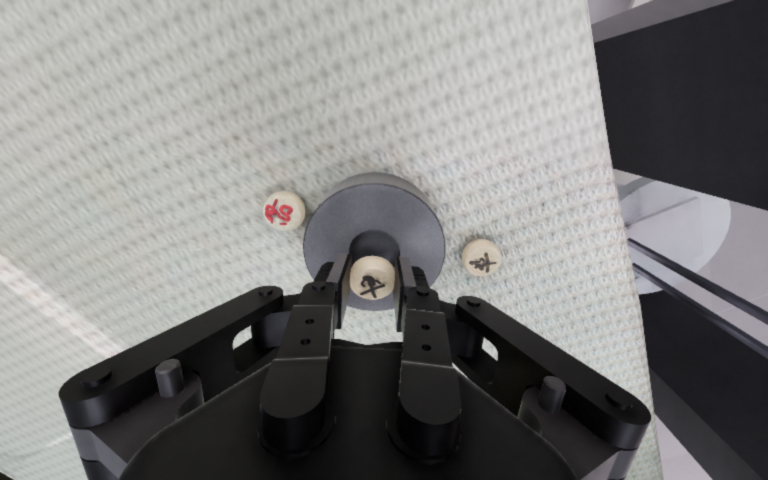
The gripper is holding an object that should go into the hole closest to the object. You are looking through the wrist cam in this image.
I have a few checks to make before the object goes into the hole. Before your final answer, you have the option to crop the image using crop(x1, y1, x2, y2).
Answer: crop(290, 200, 410, 320)
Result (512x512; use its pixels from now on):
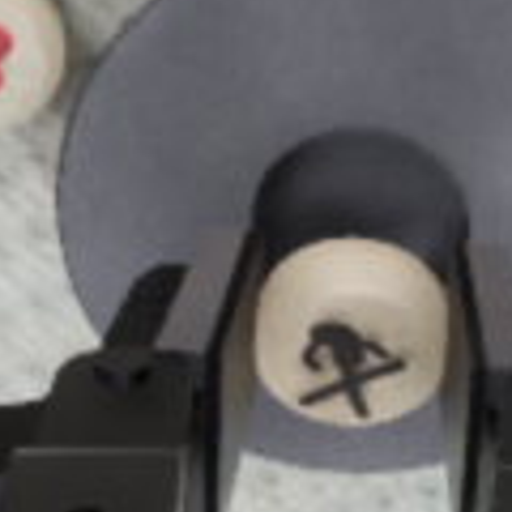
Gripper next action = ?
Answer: Tilt the object's back end 12 degrees toward the camera, pivoting on its leading end. Move the object 5 mm toward the camera. Then guide it straight in.
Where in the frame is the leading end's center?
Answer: (353, 304)
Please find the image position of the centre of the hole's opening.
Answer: (359, 229)
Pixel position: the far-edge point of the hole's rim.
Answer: (352, 323)
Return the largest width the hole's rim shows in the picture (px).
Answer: 219 px
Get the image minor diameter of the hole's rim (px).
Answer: 194 px
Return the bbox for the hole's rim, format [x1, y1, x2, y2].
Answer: [250, 127, 469, 323]
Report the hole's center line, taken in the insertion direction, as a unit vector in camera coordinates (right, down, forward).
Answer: [0.00, -0.41, 0.91]
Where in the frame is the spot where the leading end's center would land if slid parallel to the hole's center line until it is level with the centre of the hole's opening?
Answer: (357, 258)
